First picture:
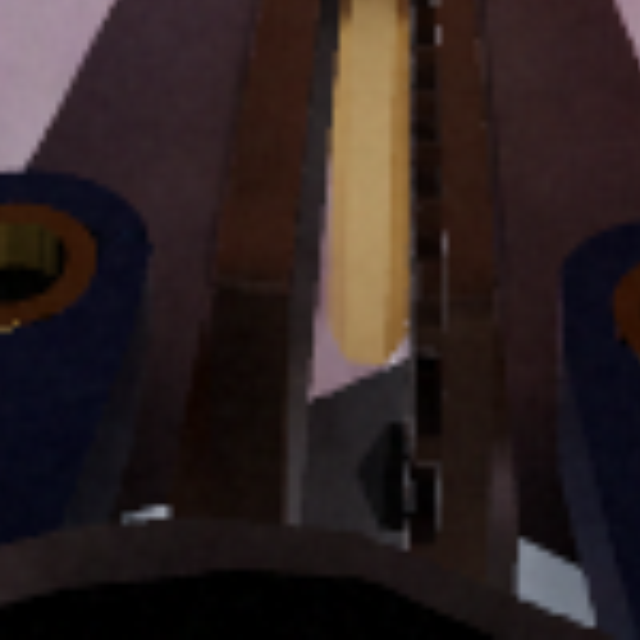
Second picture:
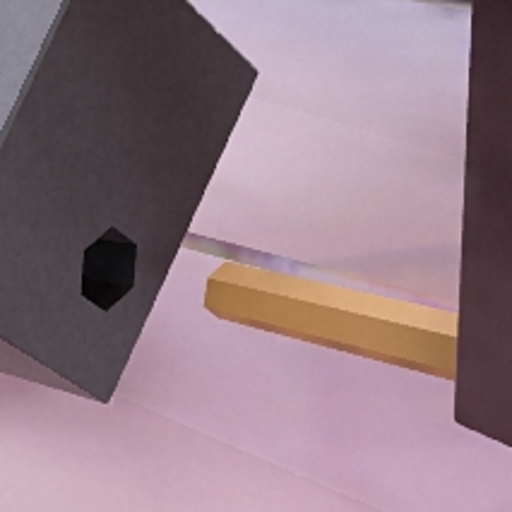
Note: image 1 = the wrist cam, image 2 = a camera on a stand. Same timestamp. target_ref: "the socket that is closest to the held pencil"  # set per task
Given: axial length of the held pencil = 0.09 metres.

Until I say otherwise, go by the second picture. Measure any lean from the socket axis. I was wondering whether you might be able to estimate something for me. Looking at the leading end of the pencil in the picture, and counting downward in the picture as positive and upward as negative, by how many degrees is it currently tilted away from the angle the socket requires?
-3°
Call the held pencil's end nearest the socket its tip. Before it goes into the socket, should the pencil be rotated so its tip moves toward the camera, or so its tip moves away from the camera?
It should be rotated so its tip moves away from the camera.
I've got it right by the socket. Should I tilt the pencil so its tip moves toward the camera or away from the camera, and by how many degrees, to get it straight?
Tip away from the camera, 3°
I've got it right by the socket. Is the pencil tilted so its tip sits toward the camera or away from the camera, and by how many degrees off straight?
Tip toward the camera, 3°
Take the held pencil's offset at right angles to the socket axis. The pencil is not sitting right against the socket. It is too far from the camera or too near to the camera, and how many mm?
Too far from the camera, by 6 mm.
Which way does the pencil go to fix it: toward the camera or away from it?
Toward the camera, 6 mm.
